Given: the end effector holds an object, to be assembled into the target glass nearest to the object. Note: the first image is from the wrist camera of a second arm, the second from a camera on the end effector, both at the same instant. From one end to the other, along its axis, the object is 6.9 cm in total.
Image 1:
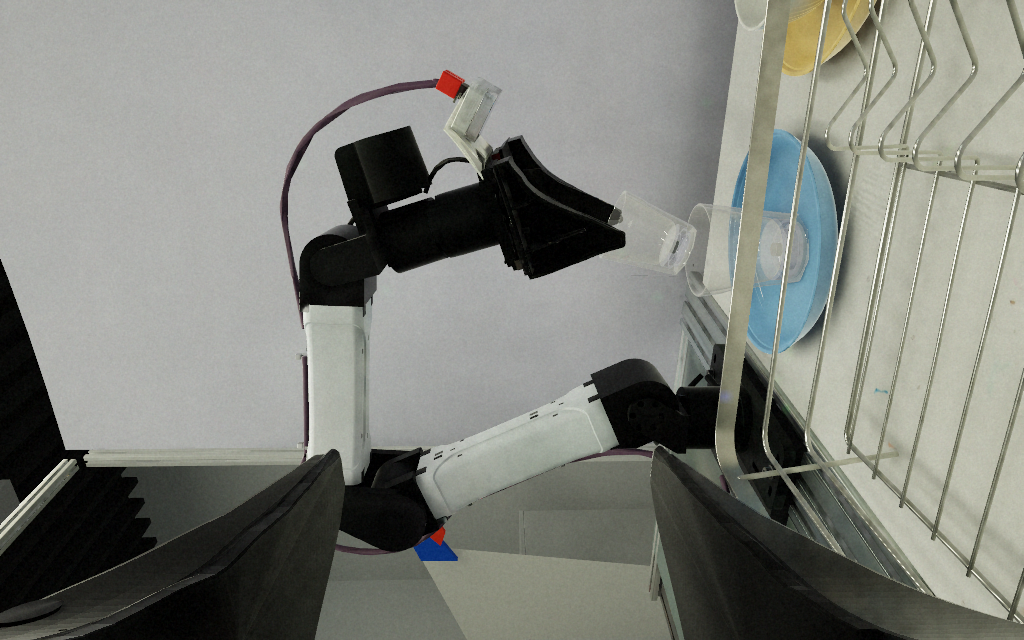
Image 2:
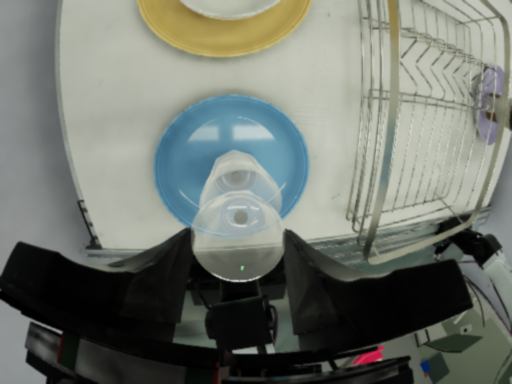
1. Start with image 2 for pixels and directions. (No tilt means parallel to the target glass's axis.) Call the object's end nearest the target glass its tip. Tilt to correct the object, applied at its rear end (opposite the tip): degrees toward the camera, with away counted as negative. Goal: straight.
-20°
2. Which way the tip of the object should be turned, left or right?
It should be turned to the left.
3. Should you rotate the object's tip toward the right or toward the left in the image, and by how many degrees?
Toward the left, 4°
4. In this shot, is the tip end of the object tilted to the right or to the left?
It's tilted to the right.
